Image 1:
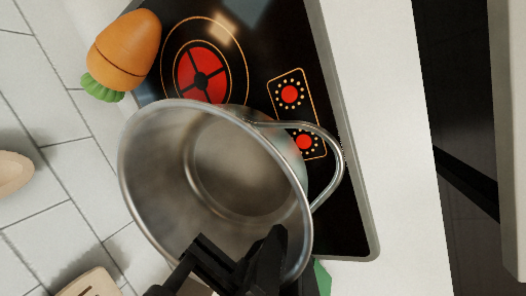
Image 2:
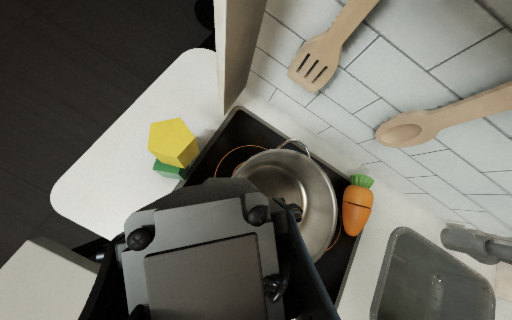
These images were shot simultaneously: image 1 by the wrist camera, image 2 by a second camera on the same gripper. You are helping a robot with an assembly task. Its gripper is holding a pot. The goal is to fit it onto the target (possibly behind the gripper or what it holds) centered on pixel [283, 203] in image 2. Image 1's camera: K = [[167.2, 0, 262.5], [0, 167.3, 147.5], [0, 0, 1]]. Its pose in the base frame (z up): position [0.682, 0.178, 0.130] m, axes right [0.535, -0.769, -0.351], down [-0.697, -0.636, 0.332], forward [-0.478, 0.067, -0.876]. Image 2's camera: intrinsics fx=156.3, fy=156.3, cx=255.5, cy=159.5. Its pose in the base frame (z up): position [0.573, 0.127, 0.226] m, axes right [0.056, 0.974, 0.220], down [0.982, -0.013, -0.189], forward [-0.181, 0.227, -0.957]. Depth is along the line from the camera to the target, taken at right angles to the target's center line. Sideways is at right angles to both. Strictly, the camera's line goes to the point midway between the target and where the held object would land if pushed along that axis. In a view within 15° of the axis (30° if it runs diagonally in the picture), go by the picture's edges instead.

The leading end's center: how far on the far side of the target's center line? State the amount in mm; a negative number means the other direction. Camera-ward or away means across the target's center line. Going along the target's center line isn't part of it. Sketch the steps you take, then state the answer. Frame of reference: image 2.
Image 2: leading end at (269, 202), target at (283, 203)
Image 1: leading end at (239, 171), target at (229, 140)
Let g be the gap along the axis, d the offset away from image 2's camera, and s the offset downward in image 2
s ≈ 2.7 mm
In image 2 it looks -17.9 mm out along the axis: 0.38 g + 0.92 d - 0.01 s = -17.9
In image 1 it looks 5.6 mm out along the axis: 0.6 g + 0.12 d - 0.79 s = 5.6
Solving: g = 18.3 mm, d = -27.0 mm
=> -27.0

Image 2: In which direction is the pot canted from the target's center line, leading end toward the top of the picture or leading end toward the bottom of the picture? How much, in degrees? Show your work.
Leading end at (269, 202)
10 mm back along its center line: (271, 203)
If it were straight, that would be at (271, 203)
The difference has a component of 0.3 px toward the bottom of the picture
At about 0.82 px/mm, that's 0.3 / 0.82 = 0.4 mm
Its tail end leans asin(0.4 / 10) = 2° that way, so its leading end points toward the top of the picture
=> up, 2 degrees
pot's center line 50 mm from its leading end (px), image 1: (200, 211)
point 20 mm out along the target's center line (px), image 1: (216, 147)
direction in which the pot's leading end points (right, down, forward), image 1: [0.32, -0.32, 0.89]
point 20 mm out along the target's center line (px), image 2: (288, 204)
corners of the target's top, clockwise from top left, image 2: (239, 107), (370, 195), (332, 311), (161, 215)
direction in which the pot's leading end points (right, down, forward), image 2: [-0.20, 0.15, 0.97]
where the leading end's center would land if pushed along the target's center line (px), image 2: (265, 201)
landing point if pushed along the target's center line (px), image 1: (249, 162)
